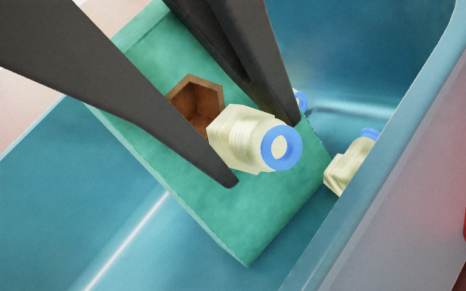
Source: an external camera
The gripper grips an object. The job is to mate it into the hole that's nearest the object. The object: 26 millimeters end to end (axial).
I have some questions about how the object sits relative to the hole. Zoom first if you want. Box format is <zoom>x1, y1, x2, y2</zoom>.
<zoom>90, 0, 340, 250</zoom>
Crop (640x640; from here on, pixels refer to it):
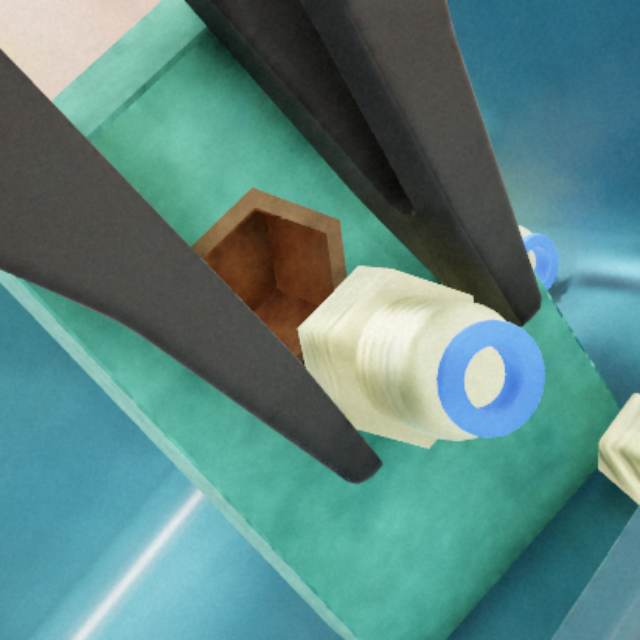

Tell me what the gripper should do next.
Tilt the object's tail end 5° down in the image and 11° away from the camera, pivoting on its leading end. Shift the object 1 mm up in the image and 3 mm toward the camera. Then guide it straight in.

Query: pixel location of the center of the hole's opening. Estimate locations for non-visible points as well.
(267, 292)

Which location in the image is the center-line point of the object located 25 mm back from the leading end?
(491, 378)

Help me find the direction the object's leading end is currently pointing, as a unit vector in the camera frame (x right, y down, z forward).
[-0.41, -0.11, 0.90]

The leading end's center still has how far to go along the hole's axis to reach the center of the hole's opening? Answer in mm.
20 mm

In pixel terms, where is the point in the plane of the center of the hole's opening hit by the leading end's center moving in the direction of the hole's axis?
(286, 312)
